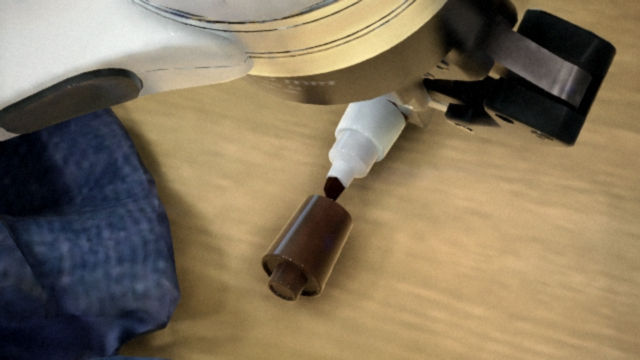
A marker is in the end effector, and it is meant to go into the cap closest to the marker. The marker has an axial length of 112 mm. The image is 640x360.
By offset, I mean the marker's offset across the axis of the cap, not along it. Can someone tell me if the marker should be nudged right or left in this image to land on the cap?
It should be nudged right.
